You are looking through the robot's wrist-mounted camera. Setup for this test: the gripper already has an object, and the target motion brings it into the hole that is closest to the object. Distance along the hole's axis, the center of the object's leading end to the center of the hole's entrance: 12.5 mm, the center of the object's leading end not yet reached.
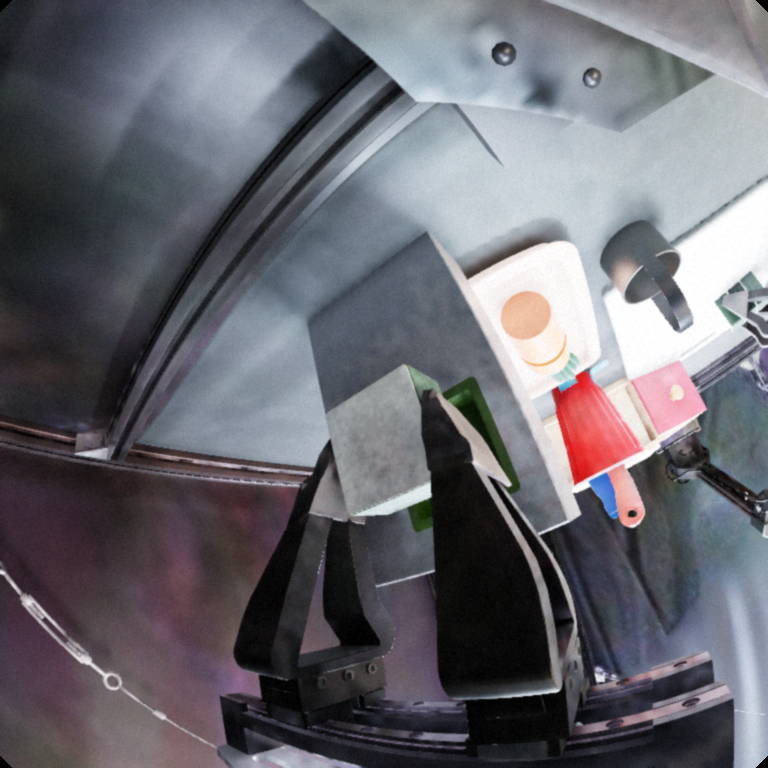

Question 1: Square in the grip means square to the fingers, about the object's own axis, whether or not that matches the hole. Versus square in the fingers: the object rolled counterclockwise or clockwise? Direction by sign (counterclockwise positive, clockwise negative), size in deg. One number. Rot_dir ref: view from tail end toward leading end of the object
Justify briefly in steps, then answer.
Across its leading end, its midline runs from (397, 403) to (427, 499)
Square in the fingers, that would run from (400, 401) to (424, 500)
So it's rolled about 4° counterclockwise
So: 4
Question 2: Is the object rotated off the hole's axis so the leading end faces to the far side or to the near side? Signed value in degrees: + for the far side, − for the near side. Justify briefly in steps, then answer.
If it were straight, the object would be seen about 33° from end-on
It's seen about 32° from end-on
Its tail end leans 33 - 32 = 1° to the near side, so its leading end points to the far side
So: 1
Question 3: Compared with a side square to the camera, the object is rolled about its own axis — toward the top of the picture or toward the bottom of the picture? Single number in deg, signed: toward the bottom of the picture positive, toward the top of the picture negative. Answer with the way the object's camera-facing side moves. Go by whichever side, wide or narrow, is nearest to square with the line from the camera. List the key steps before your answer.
Across its leading end, its midline runs from (397, 403) to (427, 499)
Square to the camera, that would run from (423, 397) to (400, 500)
So it's rolled about 34° toward the top of the picture
So: -34
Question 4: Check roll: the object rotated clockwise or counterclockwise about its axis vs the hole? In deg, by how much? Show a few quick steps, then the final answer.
Across its leading end, its midline runs from (397, 403) to (427, 499)
Matched to the hole, that would run from (397, 403) to (428, 499)
So it's rolled about 1° clockwise
So: clockwise, 1°
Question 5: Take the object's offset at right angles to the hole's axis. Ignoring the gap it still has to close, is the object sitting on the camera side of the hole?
No
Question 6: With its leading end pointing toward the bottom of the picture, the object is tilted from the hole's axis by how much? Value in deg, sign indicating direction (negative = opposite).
0
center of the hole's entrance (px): (445, 455)
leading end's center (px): (412, 449)
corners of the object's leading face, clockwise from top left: (361, 424), (437, 379), (474, 479), (386, 515)
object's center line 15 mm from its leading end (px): (387, 443)
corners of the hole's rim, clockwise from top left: (392, 431), (469, 387), (508, 483), (419, 521)
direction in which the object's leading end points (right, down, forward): [0.59, 0.26, 0.77]
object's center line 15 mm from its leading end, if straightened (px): (387, 443)
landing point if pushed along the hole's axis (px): (429, 453)
